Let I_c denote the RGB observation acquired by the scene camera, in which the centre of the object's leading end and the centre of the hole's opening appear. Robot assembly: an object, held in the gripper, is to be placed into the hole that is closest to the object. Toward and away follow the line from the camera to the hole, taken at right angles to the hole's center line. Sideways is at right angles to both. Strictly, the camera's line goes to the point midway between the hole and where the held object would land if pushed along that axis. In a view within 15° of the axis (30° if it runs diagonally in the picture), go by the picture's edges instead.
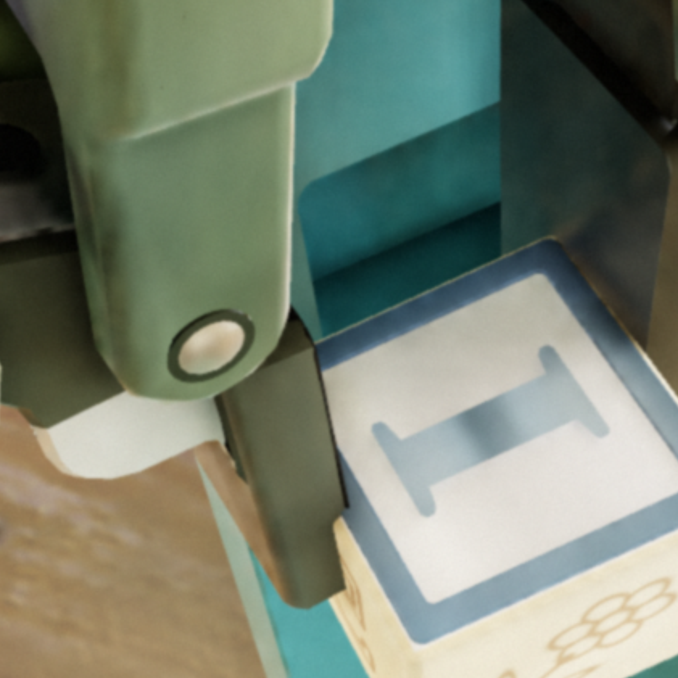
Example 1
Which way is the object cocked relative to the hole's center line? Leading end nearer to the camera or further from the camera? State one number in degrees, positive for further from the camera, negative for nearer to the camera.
-9.3

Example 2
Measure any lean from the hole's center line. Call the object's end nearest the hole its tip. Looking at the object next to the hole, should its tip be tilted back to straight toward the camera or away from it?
Its tip should be tilted back away from the camera.

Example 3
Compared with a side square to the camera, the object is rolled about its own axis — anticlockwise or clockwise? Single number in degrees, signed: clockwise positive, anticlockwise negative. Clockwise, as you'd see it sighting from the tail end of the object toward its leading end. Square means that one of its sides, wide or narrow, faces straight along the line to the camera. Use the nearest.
13.0

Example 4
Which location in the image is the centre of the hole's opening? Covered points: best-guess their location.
(458, 245)

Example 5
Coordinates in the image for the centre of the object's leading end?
(407, 383)

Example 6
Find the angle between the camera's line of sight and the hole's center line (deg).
49.1

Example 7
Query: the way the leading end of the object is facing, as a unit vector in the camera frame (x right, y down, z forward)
[-0.36, -0.79, 0.49]

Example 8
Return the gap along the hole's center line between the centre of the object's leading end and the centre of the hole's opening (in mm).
13

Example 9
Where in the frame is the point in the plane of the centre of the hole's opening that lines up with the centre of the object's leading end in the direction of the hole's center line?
(352, 291)

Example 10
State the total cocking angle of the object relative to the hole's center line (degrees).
9.4
